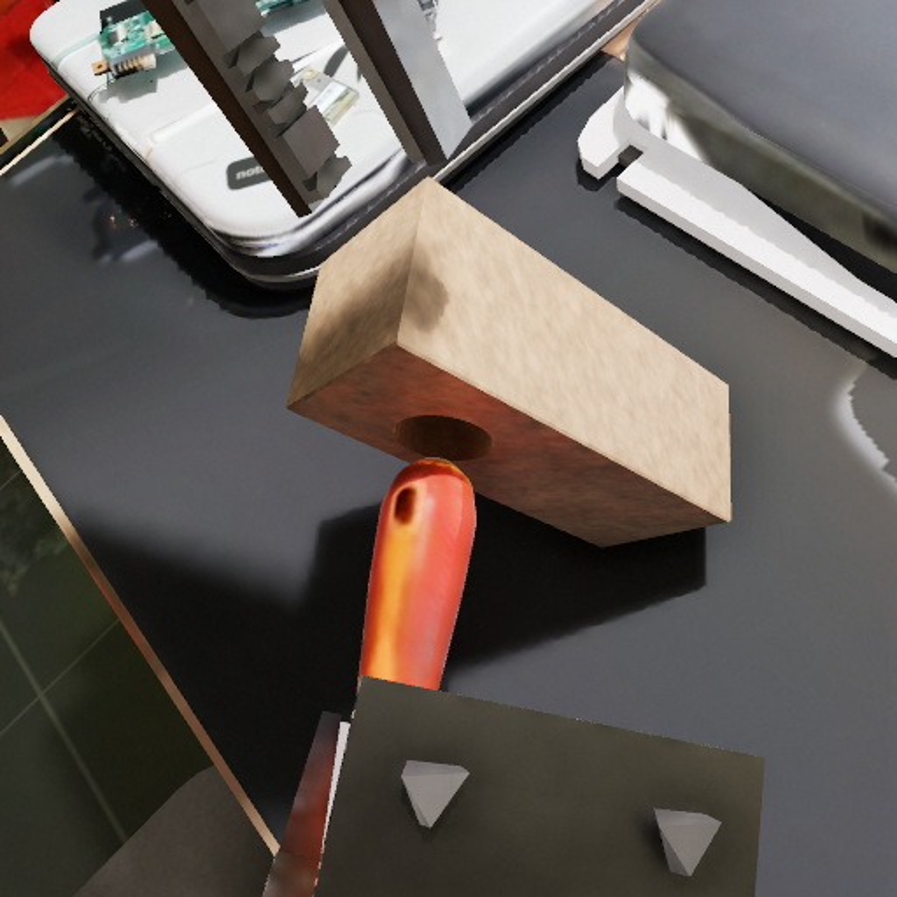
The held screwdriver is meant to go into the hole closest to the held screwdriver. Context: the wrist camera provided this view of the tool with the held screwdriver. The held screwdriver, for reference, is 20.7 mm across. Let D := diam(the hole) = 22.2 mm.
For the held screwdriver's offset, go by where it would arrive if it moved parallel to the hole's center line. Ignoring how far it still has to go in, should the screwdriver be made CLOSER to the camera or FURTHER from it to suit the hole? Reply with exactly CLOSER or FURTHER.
CLOSER
